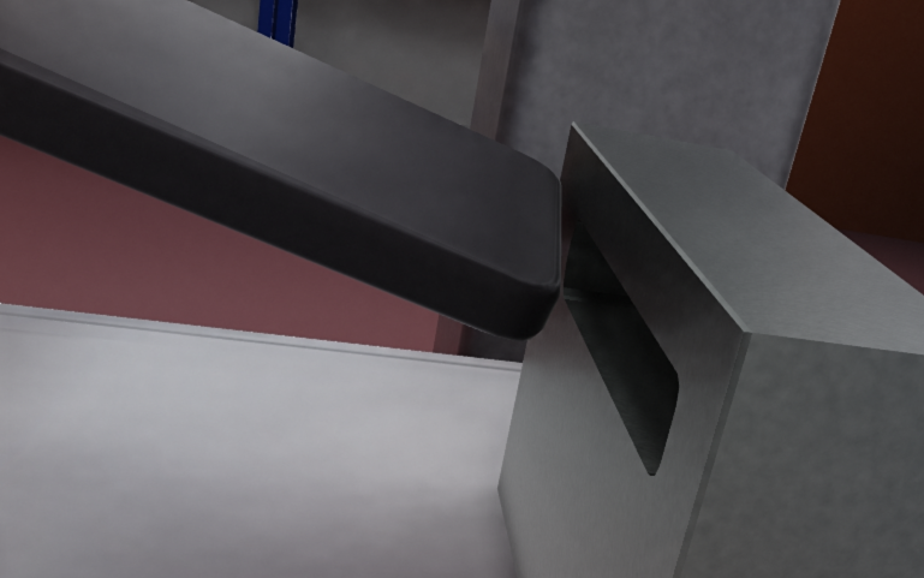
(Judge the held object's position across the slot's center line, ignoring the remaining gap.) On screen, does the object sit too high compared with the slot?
Yes

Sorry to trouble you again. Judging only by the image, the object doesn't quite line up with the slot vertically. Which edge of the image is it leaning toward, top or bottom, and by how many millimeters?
Top, 12.6 mm

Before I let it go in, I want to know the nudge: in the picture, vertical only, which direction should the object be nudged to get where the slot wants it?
Down

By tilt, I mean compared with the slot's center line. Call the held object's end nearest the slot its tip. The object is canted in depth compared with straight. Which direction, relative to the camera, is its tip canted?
Toward the camera

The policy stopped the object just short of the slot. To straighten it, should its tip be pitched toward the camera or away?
Its tip should be pitched away from the camera.

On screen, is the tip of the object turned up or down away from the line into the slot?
down

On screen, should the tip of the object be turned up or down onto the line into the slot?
up

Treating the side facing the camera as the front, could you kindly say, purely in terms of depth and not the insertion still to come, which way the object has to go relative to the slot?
Toward the front

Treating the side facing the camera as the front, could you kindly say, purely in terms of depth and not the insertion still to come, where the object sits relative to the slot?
Behind it

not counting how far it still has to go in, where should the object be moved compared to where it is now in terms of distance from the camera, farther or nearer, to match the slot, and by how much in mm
nearer, 20.9 mm
